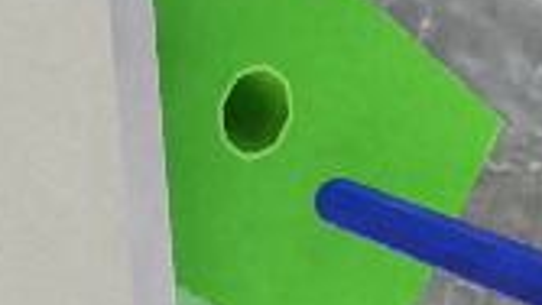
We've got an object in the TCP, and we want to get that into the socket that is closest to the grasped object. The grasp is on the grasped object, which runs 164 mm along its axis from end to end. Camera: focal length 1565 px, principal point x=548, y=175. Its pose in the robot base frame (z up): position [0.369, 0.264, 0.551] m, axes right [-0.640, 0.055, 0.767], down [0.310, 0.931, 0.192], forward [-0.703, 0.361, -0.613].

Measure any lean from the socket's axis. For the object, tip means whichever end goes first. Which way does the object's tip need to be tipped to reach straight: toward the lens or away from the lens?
Toward the lens, by 8°.
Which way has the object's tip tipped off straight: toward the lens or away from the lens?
Away from the lens, by 8°.
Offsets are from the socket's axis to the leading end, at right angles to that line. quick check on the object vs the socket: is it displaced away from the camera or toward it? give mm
toward the camera, 8 mm
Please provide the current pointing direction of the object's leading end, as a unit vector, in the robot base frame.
[-0.14, 0.03, -0.99]
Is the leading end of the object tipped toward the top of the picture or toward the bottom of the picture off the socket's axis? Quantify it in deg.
up, 3°
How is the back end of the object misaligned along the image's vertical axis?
Tilted down
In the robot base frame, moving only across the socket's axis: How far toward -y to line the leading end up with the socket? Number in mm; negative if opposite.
2
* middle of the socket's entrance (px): x=256, y=112
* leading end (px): x=325, y=196
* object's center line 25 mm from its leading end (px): x=480, y=257
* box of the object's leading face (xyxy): [306, 174, 343, 218]
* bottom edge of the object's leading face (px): x=318, y=217
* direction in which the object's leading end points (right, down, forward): [-0.66, -0.21, 0.72]
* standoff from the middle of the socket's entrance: 22 mm
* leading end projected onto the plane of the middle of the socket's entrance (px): x=187, y=156
